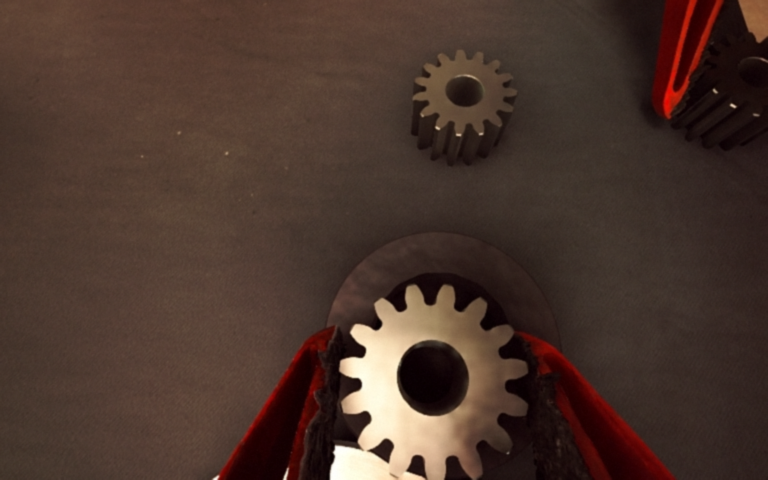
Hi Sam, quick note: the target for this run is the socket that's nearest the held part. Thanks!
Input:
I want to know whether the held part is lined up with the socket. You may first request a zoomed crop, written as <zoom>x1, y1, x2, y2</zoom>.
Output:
<zoom>190, 100, 570, 480</zoom>
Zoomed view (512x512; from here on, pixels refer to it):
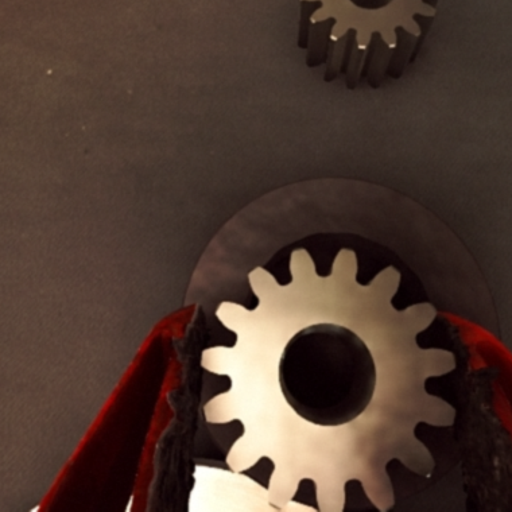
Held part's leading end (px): (317, 369)
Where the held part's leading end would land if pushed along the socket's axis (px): (316, 369)
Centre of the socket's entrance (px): (338, 327)
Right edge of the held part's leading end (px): (420, 369)

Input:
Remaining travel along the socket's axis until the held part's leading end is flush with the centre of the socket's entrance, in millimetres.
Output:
Hard to tell when looking along the axis: about 0 to 9 mm. A look from the side would help.
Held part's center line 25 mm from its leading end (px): (326, 373)
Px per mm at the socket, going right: 4.5

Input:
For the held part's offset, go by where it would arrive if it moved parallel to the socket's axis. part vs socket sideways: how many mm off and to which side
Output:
5.0 mm, left

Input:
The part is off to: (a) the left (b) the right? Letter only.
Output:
a

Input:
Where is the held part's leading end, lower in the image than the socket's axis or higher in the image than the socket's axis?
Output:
Lower

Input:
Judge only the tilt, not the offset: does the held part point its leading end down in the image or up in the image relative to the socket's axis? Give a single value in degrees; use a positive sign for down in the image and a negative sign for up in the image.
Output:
1
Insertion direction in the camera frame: [0.03, 0.31, 0.95]
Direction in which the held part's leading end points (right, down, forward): [0.05, 0.32, 0.95]
